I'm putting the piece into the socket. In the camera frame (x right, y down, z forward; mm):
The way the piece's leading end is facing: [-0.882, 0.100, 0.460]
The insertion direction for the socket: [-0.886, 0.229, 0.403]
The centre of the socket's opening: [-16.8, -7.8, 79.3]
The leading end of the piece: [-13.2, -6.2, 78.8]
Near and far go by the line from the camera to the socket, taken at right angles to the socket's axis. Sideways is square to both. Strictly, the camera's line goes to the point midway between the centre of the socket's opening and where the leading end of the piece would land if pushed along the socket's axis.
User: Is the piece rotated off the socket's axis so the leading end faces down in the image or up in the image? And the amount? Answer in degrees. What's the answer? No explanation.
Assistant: Up, 6.5 deg

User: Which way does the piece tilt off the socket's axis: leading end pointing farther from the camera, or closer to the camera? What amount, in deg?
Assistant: Farther, 4.9 deg

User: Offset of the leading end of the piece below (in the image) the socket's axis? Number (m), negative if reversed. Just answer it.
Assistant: 0.003
